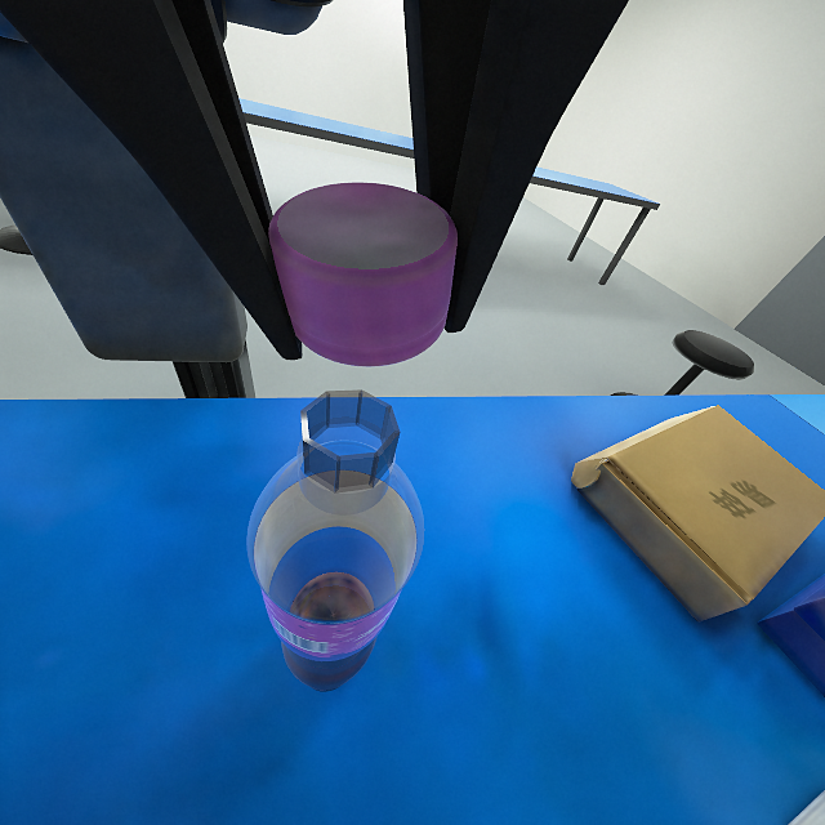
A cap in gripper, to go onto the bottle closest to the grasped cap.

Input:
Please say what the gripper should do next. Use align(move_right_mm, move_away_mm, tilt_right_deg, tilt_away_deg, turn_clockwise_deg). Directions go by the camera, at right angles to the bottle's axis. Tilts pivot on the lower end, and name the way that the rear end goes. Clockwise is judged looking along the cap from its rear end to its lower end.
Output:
align(-1.5, -3.3, 8, 11, 0)

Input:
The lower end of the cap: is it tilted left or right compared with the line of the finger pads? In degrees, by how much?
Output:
Left, 2.0°

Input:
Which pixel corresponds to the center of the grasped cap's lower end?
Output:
(369, 310)

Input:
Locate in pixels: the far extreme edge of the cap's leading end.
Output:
(372, 265)

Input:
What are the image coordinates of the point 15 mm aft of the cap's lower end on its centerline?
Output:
(366, 233)

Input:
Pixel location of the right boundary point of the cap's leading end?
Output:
(445, 314)

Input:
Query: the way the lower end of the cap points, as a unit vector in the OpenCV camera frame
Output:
[-0.07, 0.57, 0.82]

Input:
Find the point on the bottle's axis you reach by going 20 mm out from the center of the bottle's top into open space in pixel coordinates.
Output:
(357, 354)

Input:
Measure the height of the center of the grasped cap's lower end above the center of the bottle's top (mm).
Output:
28 mm

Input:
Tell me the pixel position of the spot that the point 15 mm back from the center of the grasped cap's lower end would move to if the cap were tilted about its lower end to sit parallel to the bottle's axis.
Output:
(379, 227)

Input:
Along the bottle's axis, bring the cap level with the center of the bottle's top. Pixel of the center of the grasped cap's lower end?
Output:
(357, 412)
